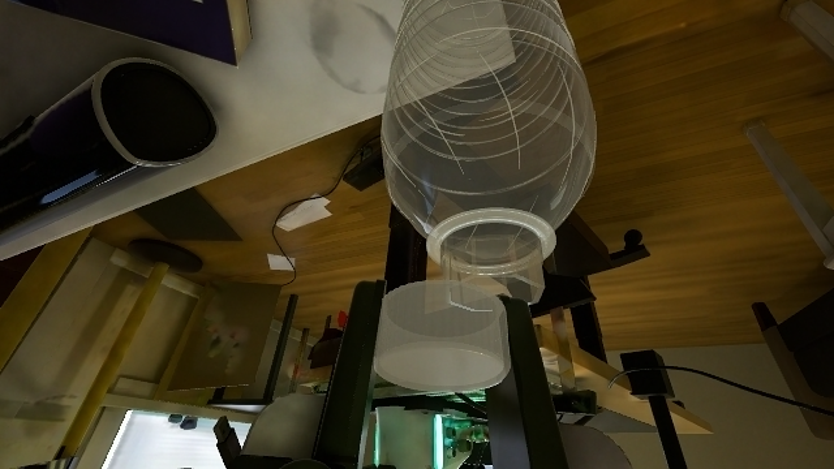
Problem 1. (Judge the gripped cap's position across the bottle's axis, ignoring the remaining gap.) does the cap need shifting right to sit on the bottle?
yes

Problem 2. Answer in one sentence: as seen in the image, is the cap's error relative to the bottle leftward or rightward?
Its error is leftward.

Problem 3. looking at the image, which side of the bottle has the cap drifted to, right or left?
left

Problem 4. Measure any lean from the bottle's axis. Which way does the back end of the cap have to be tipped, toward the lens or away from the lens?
Away from the lens

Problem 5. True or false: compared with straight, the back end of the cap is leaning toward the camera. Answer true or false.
true

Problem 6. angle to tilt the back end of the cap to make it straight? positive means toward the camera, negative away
-8°
